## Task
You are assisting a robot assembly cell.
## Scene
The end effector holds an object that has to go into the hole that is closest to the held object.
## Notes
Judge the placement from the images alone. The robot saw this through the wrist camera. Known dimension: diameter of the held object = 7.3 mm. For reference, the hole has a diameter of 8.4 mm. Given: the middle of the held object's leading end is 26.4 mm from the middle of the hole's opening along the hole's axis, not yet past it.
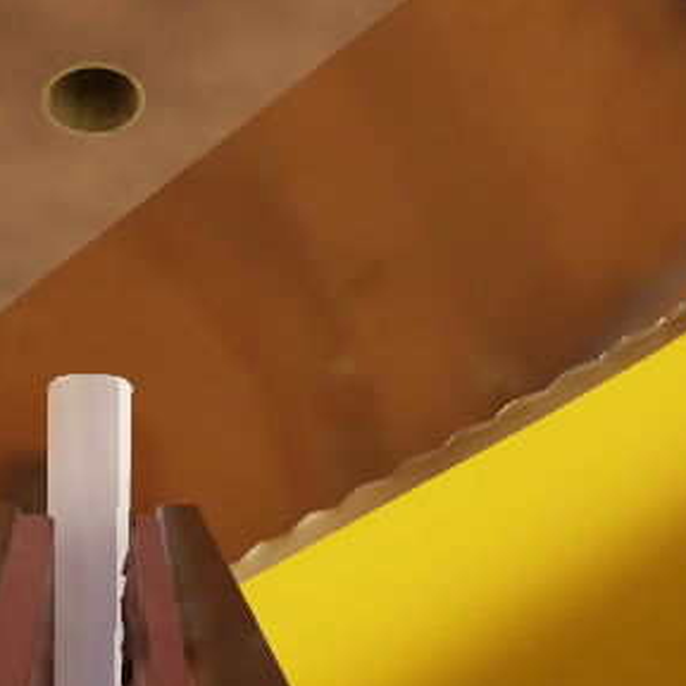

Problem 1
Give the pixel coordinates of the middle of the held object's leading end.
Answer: (90, 381)
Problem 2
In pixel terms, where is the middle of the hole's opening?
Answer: (93, 102)
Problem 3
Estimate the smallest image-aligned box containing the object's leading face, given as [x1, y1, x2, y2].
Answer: [48, 373, 131, 388]
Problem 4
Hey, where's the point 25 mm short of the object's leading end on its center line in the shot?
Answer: (86, 662)
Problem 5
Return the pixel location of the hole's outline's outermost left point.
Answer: (46, 102)
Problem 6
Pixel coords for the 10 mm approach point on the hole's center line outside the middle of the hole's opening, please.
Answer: (92, 209)
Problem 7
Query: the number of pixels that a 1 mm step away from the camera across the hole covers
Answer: 7.8
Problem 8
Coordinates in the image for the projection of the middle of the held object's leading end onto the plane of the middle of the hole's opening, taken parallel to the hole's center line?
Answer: (91, 89)
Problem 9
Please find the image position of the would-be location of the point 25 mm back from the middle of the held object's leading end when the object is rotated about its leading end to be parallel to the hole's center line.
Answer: (88, 665)
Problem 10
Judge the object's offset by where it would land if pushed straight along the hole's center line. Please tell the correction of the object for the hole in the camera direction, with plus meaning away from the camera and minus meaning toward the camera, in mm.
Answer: +1.6 mm
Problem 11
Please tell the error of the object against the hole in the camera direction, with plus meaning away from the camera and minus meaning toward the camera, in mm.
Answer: -1.6 mm
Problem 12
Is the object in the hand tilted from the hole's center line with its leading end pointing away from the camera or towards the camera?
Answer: towards
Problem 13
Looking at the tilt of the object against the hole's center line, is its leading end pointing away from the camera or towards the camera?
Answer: towards
